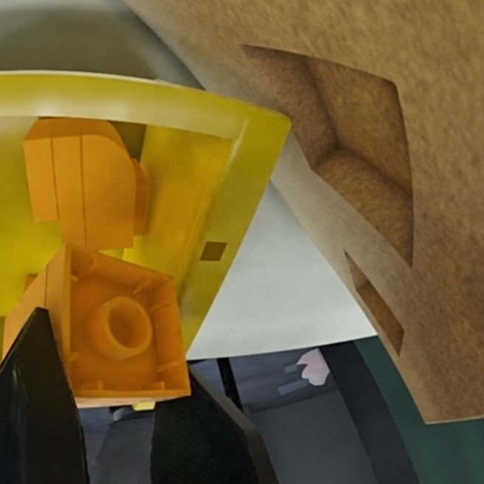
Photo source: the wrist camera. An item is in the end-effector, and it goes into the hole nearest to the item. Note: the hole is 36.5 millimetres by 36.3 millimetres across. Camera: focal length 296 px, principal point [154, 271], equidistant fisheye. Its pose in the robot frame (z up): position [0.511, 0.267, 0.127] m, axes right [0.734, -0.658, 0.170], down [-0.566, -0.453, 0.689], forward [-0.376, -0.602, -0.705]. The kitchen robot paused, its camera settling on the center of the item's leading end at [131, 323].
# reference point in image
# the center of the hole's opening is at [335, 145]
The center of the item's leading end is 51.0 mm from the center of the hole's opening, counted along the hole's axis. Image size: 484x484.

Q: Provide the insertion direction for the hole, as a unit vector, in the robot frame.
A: [1.00, 0.00, 0.00]
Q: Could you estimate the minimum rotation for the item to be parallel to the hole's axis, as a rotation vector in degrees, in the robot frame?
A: [0, 15, -8]
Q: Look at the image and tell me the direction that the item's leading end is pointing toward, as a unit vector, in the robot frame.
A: [0.96, 0.14, 0.26]
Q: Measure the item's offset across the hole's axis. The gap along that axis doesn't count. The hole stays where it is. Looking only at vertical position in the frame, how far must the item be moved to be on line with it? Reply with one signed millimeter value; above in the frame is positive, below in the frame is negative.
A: +3.7 mm
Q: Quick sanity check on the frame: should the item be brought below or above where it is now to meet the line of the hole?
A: Above
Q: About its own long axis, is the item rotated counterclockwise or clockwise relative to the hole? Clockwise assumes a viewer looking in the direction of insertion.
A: clockwise
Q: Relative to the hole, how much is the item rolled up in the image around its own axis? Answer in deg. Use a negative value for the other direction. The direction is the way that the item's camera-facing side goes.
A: -9.2
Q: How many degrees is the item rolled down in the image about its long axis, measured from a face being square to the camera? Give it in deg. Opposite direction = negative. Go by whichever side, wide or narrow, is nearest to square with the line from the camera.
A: -29.0
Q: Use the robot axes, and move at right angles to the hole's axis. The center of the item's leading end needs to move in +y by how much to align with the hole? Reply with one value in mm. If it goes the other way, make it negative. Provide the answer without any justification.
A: 3.3
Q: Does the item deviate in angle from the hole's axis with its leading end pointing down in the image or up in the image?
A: down
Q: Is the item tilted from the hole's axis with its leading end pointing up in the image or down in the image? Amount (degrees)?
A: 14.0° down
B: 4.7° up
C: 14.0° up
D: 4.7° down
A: D
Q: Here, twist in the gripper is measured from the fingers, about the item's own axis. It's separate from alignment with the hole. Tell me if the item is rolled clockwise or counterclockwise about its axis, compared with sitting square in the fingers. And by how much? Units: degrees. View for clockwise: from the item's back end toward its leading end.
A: 9.1° clockwise
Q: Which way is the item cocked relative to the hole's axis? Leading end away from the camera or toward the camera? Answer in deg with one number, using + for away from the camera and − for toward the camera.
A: -16.5
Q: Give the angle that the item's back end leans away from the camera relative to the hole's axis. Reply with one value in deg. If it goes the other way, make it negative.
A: 16.5
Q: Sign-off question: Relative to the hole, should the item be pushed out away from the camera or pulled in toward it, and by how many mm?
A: In toward the camera, 0.9 mm
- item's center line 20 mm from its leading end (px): [84, 346]
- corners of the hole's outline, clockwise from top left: [236, 43], [395, 82], [412, 269], [311, 169]
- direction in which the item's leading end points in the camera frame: [0.65, -0.43, -0.63]
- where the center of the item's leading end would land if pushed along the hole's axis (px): [347, 163]
